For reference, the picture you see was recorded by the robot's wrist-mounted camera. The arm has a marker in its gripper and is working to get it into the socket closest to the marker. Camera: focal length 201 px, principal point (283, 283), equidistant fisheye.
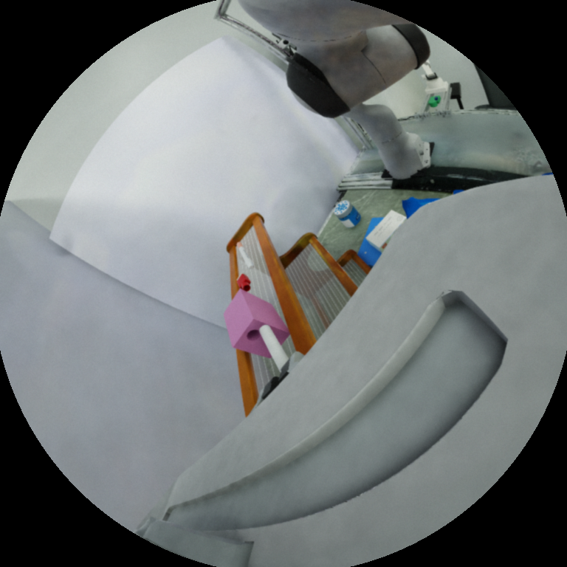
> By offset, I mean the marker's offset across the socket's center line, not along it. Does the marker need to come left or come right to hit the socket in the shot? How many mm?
Left, 10.6 mm

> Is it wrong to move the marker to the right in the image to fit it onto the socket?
Yes

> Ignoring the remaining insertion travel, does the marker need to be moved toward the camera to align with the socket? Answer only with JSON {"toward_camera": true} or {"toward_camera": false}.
{"toward_camera": false}

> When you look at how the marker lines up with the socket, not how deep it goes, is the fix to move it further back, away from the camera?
Yes

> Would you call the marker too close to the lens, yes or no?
Yes
